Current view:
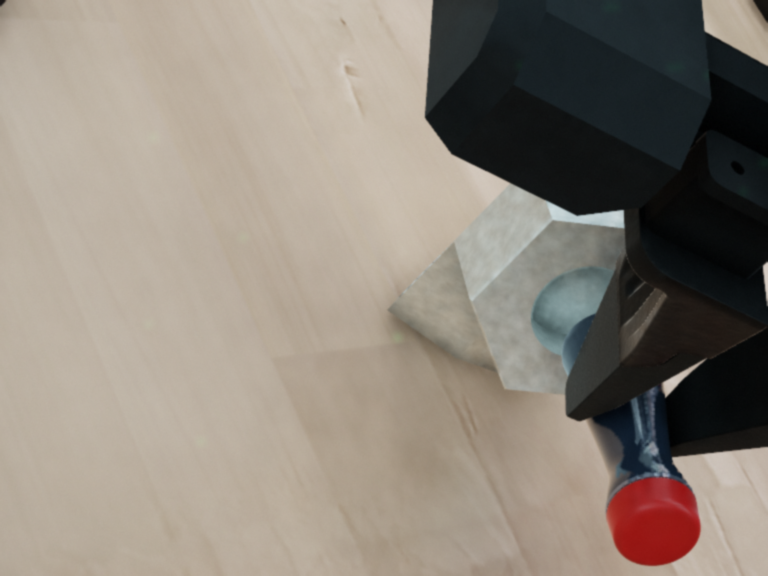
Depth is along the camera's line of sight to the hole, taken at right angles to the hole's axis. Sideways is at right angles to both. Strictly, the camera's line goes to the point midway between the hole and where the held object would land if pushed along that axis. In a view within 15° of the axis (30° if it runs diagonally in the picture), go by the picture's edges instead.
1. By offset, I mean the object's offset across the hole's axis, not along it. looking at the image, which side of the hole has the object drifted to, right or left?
right

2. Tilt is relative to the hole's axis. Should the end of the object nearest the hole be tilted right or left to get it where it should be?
left

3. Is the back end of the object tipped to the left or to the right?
left

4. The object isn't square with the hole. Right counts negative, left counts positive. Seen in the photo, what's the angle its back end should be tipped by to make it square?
-3.9°

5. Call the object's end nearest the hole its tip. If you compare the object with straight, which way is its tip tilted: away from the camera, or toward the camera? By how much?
Toward the camera, 2.0 degrees

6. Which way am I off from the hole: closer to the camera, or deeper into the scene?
Deeper into the scene.
